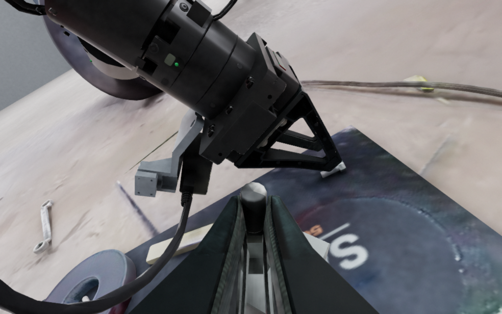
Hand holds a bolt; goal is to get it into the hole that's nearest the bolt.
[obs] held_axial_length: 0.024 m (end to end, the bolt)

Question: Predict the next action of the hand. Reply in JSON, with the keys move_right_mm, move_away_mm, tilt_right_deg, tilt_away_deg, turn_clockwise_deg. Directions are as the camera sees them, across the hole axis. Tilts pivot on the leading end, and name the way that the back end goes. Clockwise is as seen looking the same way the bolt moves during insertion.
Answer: {"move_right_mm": 0.0, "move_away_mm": -1.5, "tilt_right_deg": -1, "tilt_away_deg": 1, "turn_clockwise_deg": 0}
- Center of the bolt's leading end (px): [253, 232]
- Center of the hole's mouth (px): [254, 256]
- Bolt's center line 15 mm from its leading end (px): [253, 208]
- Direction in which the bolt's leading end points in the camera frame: [0.00, 0.75, 0.66]
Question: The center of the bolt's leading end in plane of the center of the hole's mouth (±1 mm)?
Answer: No
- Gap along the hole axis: 14.9 mm
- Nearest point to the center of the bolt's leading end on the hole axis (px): [254, 236]
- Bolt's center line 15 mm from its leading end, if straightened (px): [253, 207]
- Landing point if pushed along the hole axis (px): [254, 253]
